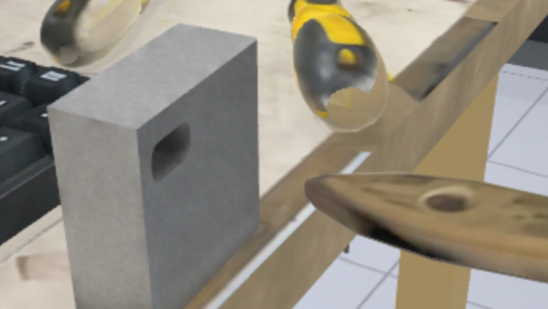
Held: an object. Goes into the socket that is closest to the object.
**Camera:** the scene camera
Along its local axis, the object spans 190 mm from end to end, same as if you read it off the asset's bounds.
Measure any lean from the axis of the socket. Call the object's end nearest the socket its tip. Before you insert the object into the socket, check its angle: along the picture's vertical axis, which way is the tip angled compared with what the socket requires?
Down

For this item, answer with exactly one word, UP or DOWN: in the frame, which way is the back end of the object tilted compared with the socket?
UP

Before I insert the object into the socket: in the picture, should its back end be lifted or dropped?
Dropped

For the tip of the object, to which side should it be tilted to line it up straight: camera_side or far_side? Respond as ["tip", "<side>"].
["tip", "camera_side"]

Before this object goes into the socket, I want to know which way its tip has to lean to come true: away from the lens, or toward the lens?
Toward the lens
